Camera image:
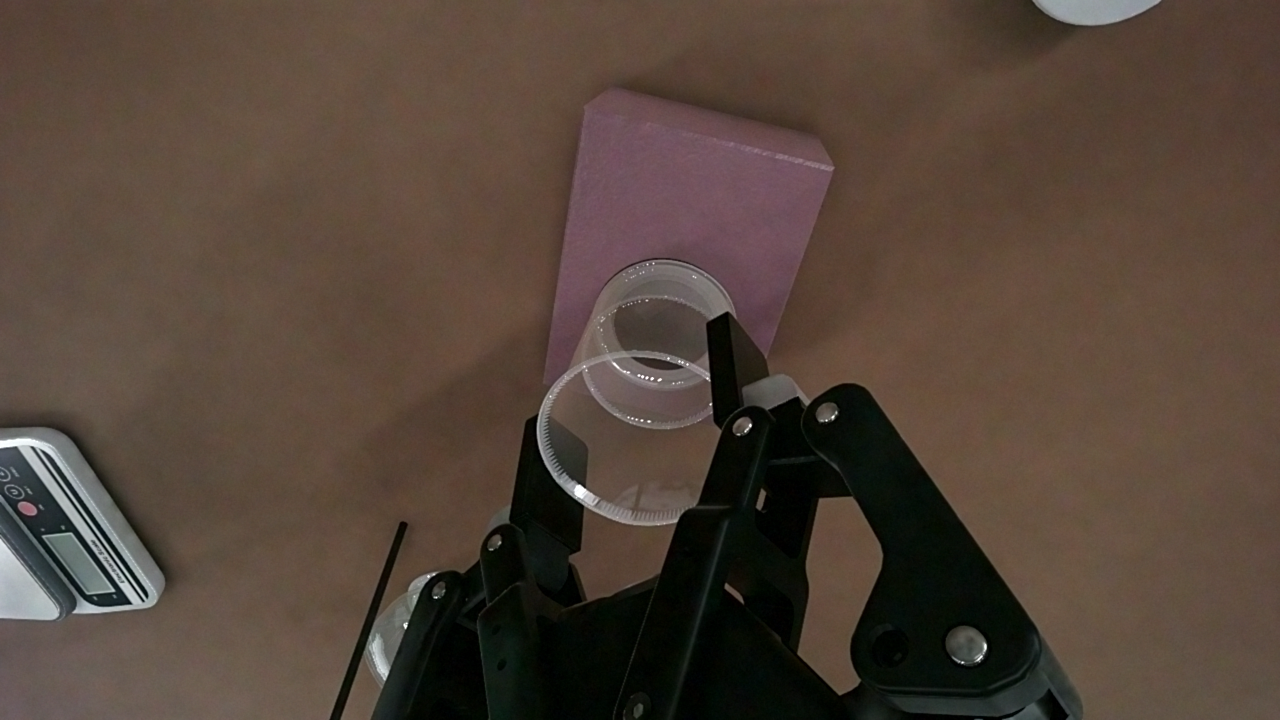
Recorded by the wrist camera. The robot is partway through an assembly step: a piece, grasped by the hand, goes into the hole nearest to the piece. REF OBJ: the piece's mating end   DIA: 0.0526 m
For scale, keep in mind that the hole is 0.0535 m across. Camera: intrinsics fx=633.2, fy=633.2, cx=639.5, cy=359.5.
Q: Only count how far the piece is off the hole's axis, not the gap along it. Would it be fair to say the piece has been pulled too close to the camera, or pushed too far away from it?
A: pulled
